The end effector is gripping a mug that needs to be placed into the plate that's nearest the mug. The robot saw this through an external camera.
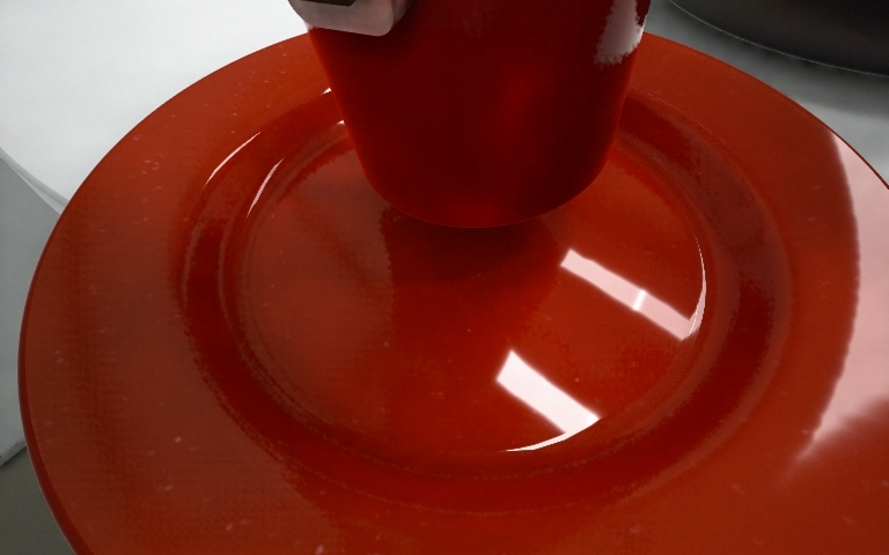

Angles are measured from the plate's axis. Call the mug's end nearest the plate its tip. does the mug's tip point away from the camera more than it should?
yes

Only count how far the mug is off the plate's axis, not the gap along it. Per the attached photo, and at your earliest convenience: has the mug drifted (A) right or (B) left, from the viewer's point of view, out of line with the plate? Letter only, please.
A

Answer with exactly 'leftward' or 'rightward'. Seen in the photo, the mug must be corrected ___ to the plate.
leftward

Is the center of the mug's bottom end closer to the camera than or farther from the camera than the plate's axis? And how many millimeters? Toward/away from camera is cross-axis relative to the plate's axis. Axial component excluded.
farther, 11.2 mm

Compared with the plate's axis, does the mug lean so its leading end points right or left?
right
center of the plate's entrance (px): [474, 179]
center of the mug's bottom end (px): [483, 140]
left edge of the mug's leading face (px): [367, 147]
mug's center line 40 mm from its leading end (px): [474, 9]
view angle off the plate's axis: 50°
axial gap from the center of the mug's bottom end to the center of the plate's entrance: 6.6 mm
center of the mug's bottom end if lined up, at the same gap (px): [474, 162]
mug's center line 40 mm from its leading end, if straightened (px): [490, 6]
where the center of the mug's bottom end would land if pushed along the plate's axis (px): [482, 157]
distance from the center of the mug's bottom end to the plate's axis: 11.4 mm
